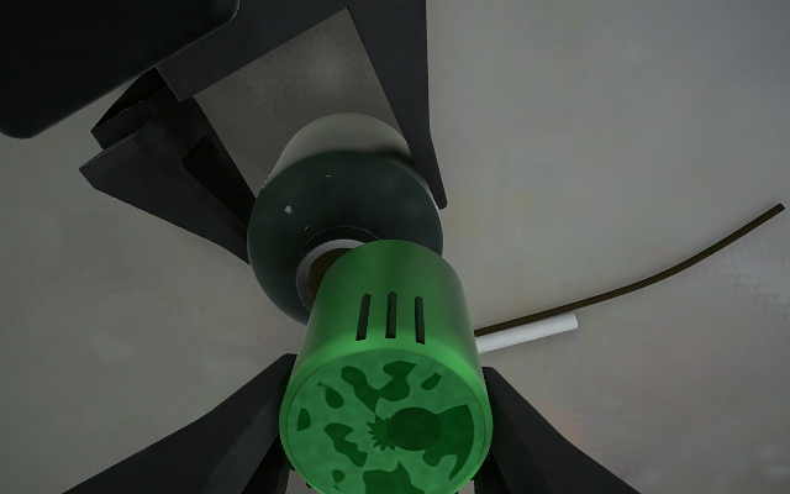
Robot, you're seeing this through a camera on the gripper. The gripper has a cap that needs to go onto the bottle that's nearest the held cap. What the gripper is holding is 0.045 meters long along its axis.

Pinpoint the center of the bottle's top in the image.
(344, 285)
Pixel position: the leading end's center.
(391, 308)
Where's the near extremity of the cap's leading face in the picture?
(390, 238)
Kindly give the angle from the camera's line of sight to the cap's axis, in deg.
28 deg
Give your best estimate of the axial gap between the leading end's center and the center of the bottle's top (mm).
12.3 mm
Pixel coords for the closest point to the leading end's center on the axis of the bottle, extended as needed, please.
(343, 307)
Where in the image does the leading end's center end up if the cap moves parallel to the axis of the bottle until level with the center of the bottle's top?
(388, 286)
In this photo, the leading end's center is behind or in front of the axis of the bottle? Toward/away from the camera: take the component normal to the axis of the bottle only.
behind
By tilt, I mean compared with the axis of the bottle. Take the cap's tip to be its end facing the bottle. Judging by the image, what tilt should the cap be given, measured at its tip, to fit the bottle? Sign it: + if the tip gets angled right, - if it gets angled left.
-5°
